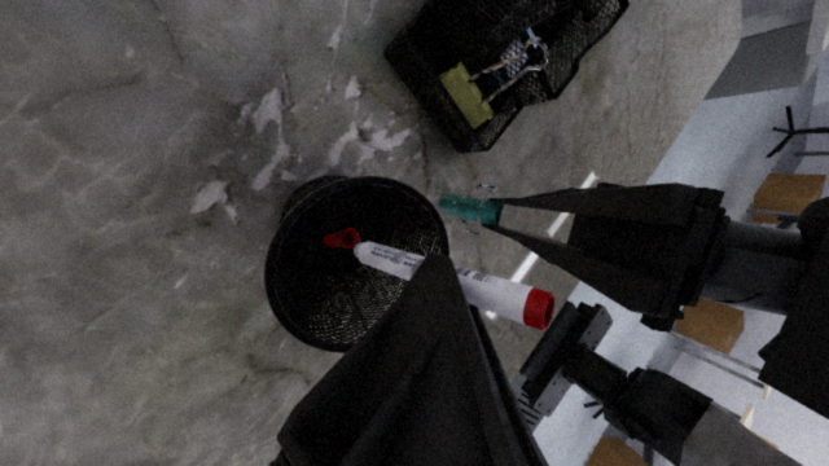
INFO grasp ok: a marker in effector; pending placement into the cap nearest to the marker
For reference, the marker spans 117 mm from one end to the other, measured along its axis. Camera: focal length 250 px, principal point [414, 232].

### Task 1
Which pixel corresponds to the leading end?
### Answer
[353, 248]

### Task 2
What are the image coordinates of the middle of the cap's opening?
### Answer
[351, 237]

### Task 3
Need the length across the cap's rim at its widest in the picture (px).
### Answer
18

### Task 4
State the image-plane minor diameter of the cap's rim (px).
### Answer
16

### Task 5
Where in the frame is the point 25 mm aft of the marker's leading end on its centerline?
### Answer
[377, 255]

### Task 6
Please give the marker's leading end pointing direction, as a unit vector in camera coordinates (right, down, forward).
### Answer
[-0.73, -0.14, 0.67]

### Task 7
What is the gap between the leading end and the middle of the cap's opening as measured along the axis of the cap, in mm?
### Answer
10.5

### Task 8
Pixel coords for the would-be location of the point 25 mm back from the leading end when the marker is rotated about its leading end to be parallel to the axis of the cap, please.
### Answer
[376, 246]

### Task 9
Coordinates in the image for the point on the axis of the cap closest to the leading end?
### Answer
[359, 236]

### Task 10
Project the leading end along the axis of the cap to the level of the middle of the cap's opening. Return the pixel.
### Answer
[345, 248]

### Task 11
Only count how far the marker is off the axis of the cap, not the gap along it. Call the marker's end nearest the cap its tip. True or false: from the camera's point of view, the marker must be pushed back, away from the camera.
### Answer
True

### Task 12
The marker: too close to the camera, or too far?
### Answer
Too close

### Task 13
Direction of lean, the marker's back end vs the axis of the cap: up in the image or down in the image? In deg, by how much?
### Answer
13 deg down

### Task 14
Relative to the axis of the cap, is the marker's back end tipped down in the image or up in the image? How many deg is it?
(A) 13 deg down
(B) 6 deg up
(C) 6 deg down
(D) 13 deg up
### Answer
A

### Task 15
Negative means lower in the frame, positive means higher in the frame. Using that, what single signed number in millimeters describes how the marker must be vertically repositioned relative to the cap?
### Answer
+7.0 mm

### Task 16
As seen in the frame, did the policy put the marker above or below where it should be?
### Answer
Below

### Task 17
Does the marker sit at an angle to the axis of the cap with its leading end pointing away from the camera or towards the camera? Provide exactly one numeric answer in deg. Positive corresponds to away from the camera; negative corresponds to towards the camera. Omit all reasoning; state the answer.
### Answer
-1
